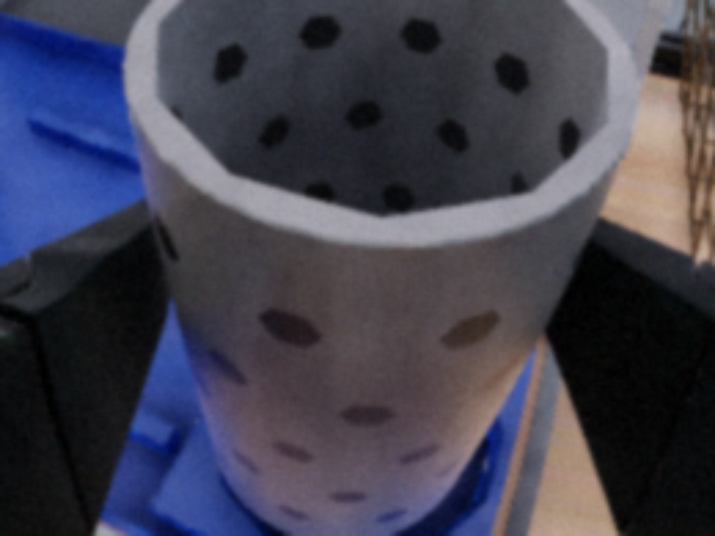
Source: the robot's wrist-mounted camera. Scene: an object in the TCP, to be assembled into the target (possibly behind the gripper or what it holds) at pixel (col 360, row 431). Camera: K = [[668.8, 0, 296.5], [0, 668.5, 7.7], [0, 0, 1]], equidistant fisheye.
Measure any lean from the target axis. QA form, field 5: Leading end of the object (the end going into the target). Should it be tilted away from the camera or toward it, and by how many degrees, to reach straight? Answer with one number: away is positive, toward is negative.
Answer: 2°
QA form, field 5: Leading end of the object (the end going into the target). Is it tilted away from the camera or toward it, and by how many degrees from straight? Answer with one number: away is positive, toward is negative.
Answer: -2°
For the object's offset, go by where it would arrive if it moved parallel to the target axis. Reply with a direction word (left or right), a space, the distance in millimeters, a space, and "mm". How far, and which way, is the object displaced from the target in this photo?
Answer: left 4.3 mm
